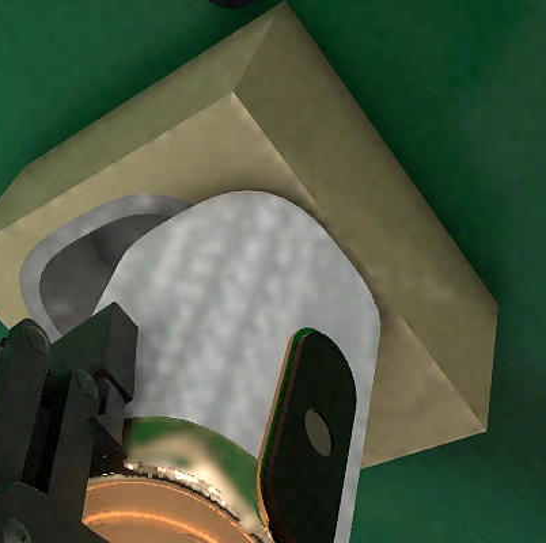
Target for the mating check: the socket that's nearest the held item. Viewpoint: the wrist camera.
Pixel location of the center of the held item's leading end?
(247, 299)
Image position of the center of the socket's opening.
(157, 319)
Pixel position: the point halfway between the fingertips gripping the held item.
(186, 468)
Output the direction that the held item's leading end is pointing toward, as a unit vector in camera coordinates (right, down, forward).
[0.24, -0.58, 0.78]
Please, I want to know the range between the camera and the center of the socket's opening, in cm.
22.3 cm
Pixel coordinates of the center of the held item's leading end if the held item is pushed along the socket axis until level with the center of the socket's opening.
(249, 294)
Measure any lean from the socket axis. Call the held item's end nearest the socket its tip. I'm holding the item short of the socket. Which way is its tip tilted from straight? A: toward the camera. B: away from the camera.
B
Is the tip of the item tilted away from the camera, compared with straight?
Yes
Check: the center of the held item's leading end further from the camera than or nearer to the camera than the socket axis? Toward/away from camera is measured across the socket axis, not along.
Nearer
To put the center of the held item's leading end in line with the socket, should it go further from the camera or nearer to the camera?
Further
